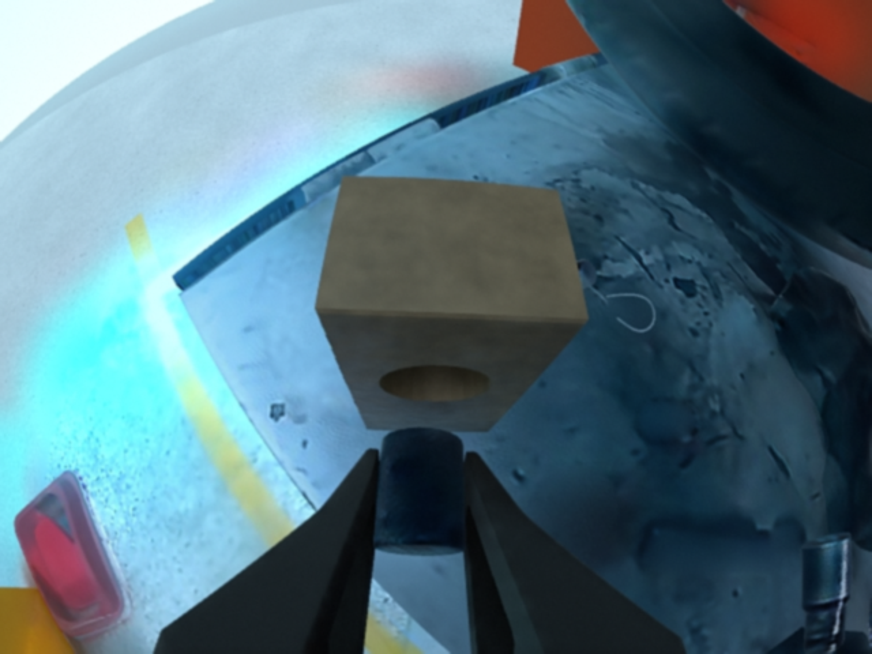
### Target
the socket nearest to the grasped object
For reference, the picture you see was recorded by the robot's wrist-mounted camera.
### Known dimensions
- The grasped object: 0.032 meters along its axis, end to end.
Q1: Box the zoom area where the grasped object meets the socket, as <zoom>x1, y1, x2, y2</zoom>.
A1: <zoom>290, 320, 570, 600</zoom>
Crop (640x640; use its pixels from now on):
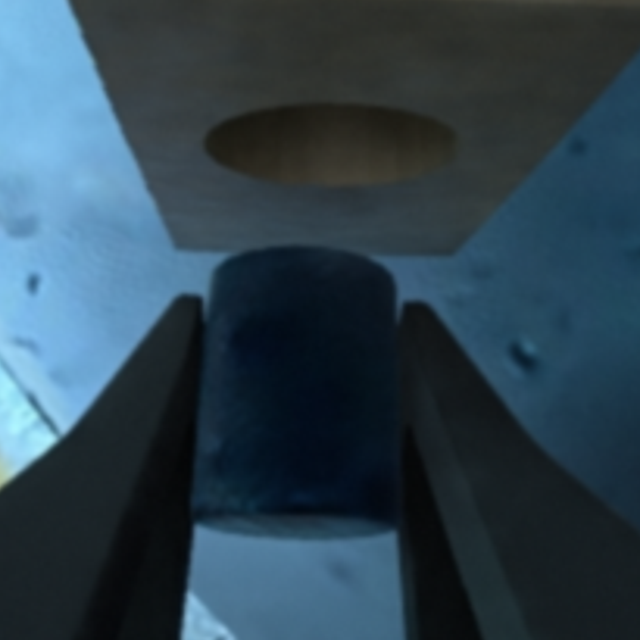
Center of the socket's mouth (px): (332, 150)
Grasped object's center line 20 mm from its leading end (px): (298, 434)
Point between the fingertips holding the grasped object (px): (301, 334)
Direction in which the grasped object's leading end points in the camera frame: [0.01, -0.76, 0.65]
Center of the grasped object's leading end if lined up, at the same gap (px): (332, 252)
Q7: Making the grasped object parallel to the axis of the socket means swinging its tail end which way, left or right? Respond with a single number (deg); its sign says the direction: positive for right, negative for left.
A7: 1
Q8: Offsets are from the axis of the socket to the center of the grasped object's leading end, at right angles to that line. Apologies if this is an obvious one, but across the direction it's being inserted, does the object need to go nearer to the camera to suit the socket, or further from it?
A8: nearer
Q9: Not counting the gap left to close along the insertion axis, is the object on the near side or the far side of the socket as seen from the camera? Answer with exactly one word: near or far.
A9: far
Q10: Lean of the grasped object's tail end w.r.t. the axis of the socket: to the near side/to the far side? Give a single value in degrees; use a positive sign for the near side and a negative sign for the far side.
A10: 13
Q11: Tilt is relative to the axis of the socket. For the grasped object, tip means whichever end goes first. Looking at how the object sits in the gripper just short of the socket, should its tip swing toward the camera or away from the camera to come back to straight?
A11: Its tip should swing 13° toward the camera.
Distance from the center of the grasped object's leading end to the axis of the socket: 19.8 mm
